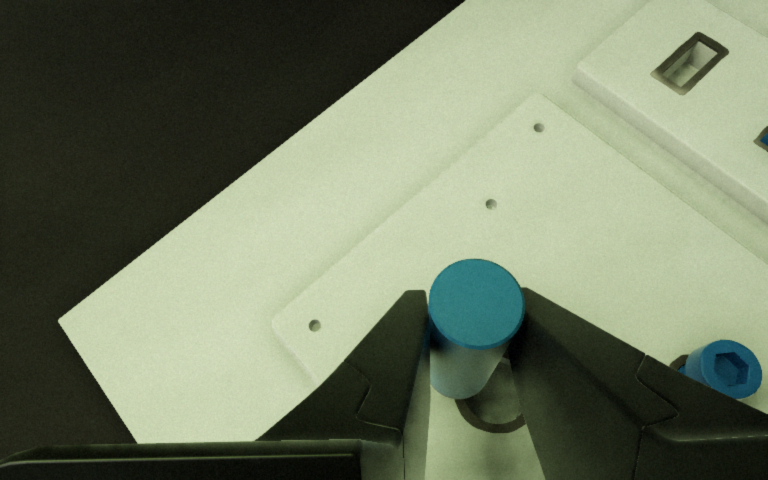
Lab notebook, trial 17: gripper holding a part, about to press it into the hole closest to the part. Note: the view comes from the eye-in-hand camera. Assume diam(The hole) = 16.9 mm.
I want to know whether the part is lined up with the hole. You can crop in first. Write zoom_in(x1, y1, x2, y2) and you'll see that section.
zoom_in(370, 220, 590, 440)
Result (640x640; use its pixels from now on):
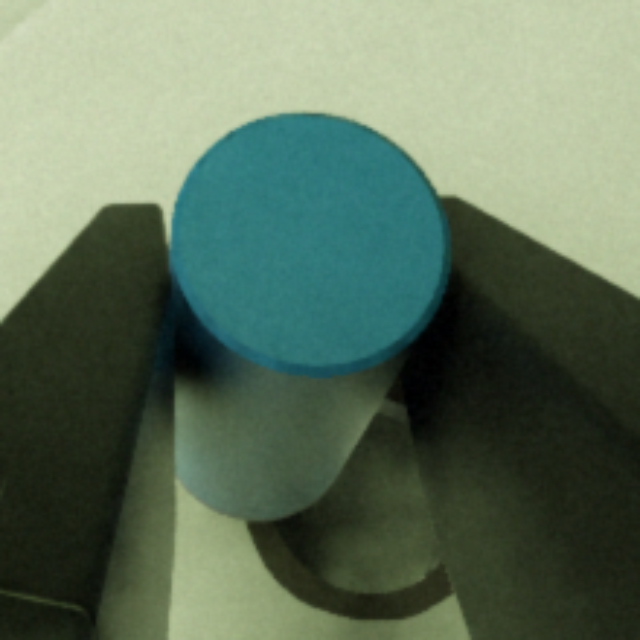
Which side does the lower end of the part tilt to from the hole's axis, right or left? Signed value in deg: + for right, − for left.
-2
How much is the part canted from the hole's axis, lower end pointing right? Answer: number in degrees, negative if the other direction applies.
-2
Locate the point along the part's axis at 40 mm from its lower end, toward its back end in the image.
(296, 284)
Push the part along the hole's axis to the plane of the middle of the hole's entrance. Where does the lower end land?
(249, 438)
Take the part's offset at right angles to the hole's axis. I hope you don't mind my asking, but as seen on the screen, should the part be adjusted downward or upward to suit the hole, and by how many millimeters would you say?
Downward, 4.6 mm
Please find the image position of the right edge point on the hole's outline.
(465, 490)
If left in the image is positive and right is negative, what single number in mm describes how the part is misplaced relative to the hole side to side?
+9.9 mm
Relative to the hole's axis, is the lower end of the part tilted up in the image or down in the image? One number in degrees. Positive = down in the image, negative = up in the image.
+3
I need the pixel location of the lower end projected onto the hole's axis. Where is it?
(374, 480)
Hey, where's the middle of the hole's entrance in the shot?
(365, 491)
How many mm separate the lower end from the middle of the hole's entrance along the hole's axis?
Can't tell exactly from nearly end-on: probably 4 to 20 mm. A side view would settle it.
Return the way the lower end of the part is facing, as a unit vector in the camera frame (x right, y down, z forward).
[0.05, 0.43, 0.90]
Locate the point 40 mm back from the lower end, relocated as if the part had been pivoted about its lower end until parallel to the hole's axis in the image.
(279, 321)
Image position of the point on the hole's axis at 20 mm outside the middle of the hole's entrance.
(393, 458)
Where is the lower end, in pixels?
(252, 425)
